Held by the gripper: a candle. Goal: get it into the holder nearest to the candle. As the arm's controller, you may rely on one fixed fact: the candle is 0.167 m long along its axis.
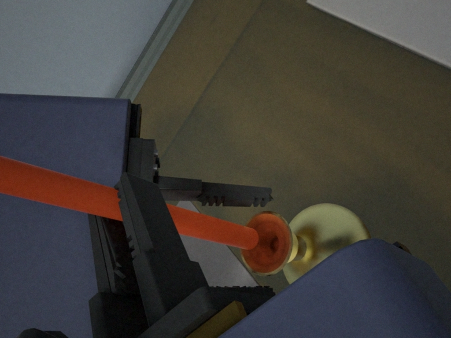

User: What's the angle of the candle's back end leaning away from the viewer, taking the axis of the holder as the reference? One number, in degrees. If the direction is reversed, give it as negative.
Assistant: -2
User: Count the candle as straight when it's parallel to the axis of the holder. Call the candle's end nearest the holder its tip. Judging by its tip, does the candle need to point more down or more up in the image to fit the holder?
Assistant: up
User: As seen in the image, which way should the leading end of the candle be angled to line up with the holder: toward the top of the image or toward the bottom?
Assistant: top
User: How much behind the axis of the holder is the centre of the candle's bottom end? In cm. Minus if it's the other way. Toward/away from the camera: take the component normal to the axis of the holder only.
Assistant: 0.48
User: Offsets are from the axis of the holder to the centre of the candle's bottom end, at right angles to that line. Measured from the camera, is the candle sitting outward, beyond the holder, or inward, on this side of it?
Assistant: Outward
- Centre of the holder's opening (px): x=264, y=242
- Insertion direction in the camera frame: [0.65, 0.23, 0.73]
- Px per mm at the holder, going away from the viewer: 1.5
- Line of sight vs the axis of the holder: 36°
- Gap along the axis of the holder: 0.62 cm
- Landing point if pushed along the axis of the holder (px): x=257, y=240
